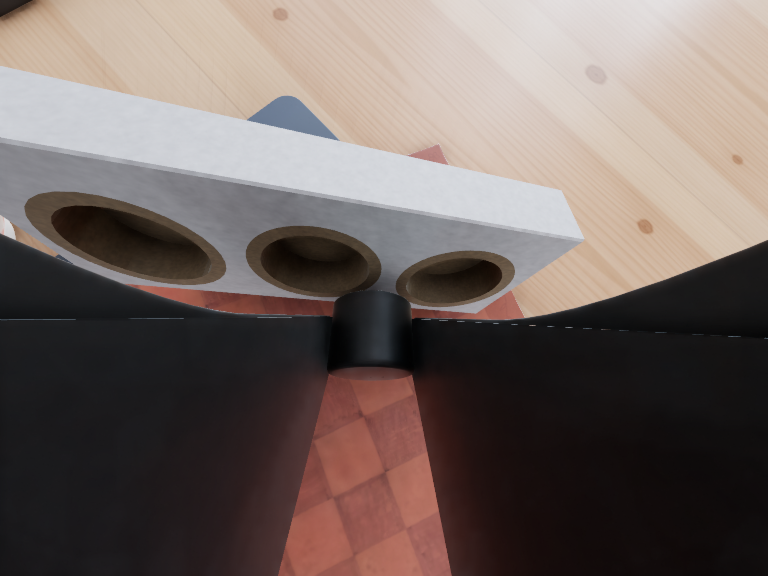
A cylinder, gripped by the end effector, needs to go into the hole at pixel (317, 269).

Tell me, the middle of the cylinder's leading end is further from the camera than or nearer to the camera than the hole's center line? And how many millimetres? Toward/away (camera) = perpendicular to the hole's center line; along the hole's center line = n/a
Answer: 13 mm further

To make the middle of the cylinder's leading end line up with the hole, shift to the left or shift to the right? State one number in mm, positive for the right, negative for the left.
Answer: -20

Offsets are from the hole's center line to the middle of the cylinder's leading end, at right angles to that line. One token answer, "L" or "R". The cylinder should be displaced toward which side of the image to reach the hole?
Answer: L

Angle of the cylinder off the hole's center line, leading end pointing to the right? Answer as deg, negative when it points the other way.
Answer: 1
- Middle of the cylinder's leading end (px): (372, 307)
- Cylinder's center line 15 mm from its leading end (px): (371, 347)
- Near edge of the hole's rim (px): (312, 236)
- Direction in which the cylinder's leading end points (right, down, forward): [0.00, -0.88, 0.47]
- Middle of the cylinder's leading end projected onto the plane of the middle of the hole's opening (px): (372, 290)
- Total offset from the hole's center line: 24 mm
